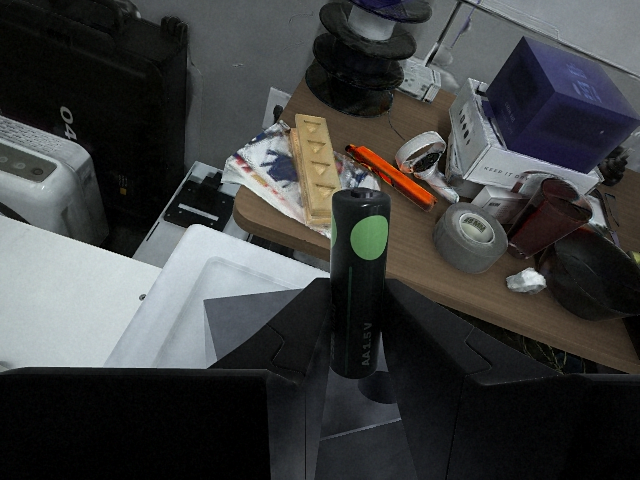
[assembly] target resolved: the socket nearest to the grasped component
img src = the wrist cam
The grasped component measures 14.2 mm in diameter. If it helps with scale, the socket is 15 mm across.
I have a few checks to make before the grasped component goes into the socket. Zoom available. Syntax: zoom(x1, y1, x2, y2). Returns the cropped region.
zoom(180, 110, 470, 400)
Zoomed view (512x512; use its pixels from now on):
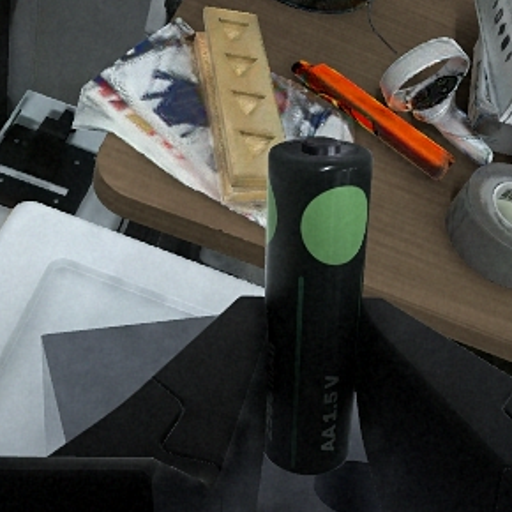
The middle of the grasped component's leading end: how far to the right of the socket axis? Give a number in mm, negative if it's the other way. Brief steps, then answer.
Leading end at [305, 448], socket at [358, 487]
Gap along the axis ≈ 8.5 mm
Pushed straight in, it lands at [301, 492]
Its miss has a component of 56.1 px to the left
Scale that way ≈ 6.11 px/mm
Offset = 56.1 / 6.11 = 9.2 mm
Final answer: -9.2
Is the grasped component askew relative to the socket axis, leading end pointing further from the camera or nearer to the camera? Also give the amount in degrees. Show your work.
If it were straight, the grasped component would be seen about 56° from end-on
It's seen about 51° from end-on
Its rear end leans 56 - 51 = 5° nearer to the camera, so its leading end points further from the camera
Final answer: further, 5 degrees
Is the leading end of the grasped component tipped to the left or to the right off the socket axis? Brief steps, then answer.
Leading end at [305, 448]
50 mm back along its center line: [320, 145]
If it were straight, that would be at [332, 140]
The difference has a component of 10.3 px to the left
At about 7.32 px/mm, that's 10.3 / 7.32 = 1.4 mm
Its rear end leans asin(1.4 / 50) = 2° that way, so its leading end points to the right
Final answer: right
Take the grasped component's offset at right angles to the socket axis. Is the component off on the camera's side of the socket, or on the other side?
the camera's side
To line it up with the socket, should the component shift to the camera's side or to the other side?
the other side
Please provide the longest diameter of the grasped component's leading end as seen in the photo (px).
89 px
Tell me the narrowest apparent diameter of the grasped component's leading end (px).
57 px
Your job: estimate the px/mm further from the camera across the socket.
3.8
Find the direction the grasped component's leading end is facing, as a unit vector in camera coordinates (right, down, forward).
[-0.01, 0.93, 0.37]
